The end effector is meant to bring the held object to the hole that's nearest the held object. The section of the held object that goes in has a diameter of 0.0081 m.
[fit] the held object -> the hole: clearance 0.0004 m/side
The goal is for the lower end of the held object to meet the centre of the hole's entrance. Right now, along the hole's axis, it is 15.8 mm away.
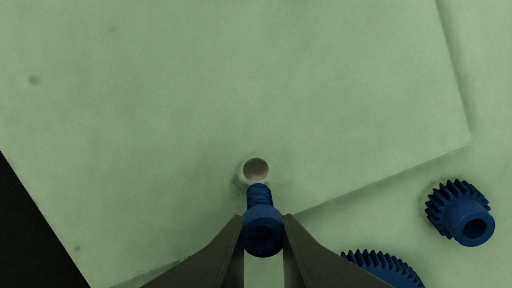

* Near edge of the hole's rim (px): (254, 158)
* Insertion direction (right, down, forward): [-0.06, -0.35, 0.93]
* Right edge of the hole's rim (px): (268, 168)
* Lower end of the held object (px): (258, 194)
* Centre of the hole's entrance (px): (255, 170)
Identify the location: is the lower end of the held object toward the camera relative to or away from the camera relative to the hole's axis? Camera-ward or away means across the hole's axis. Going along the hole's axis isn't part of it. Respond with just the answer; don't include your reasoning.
Away
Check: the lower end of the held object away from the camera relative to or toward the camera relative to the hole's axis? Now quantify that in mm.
Away, 2 mm
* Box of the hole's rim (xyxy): [243, 158, 268, 181]
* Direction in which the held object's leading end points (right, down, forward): [-0.04, -0.32, 0.95]
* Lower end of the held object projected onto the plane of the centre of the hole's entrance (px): (255, 174)
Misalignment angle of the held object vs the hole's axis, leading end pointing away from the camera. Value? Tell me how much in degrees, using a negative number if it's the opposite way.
2
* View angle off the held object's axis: 25 deg
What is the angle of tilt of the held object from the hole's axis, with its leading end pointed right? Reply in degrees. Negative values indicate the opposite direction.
1
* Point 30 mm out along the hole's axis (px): (262, 210)
